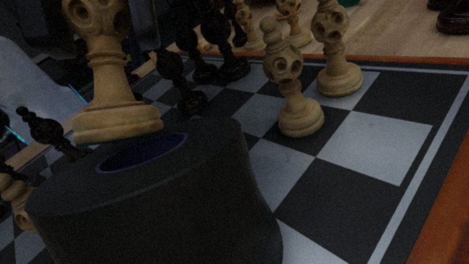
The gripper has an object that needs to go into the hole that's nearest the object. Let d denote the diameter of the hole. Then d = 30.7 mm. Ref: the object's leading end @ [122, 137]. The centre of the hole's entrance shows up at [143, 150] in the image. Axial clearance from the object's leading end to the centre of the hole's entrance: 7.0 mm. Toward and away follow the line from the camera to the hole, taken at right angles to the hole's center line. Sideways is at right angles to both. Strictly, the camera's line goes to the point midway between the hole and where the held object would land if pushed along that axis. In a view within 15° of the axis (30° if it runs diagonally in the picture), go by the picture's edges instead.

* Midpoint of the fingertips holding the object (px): [104, 49]
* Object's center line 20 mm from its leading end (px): [110, 79]
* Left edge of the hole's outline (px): [98, 167]
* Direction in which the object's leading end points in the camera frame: [0.14, 0.98, 0.12]
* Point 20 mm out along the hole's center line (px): [122, 97]
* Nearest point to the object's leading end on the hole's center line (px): [136, 132]
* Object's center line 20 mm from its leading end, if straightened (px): [98, 81]
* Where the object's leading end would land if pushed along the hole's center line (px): [129, 155]
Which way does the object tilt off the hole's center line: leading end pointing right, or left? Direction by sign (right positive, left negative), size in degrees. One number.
-10
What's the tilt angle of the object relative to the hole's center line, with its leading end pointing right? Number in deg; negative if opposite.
-10
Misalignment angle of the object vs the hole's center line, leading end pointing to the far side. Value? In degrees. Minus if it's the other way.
-5
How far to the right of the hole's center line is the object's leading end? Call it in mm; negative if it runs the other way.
-5
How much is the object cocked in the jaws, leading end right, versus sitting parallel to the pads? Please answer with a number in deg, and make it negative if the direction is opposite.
-1
